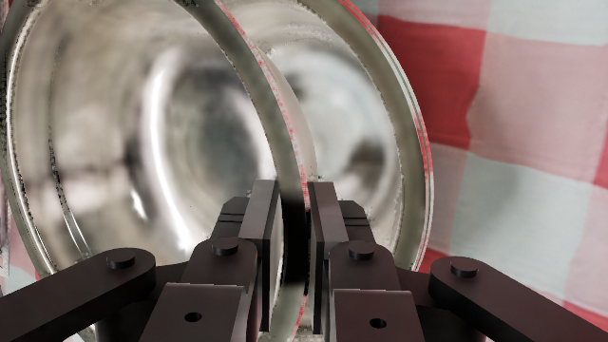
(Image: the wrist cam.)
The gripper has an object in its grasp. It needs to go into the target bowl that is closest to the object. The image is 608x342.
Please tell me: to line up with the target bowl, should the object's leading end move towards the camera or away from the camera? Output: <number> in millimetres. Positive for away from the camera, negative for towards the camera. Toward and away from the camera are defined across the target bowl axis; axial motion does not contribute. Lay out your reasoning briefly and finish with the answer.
Leading end at [225, 154], target bowl at [246, 166]
Gap along the axis ≈ 2.2 mm
Pushed straight in, it lands at [229, 152]
Its miss has a component of 11.6 px away from the camera
Scale that way ≈ 2.07 px/mm
Offset = 11.6 / 2.07 = 5.6 mm
So: -5.6
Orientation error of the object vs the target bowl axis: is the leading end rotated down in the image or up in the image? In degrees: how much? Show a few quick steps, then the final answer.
Leading end at [225, 154]
30 mm back along its center line: [156, 176]
If it were straight, that would be at [156, 176]
The difference has a component of 0.6 px up in the image
At about 3.3 px/mm, that's 0.6 / 3.3 = 0.2 mm
Its rear end leans asin(0.2 / 30) = 0° that way
So: 0 deg
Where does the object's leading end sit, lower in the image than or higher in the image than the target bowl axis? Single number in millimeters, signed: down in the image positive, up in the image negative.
-6.5
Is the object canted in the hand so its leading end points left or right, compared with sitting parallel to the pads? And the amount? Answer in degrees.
36 deg right
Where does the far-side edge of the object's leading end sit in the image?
[162, 177]
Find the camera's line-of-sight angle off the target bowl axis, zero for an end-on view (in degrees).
45
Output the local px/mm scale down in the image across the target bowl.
3.0
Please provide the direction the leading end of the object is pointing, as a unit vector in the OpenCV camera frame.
[0.59, -0.24, 0.77]
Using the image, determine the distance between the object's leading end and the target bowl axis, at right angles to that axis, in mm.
8.6
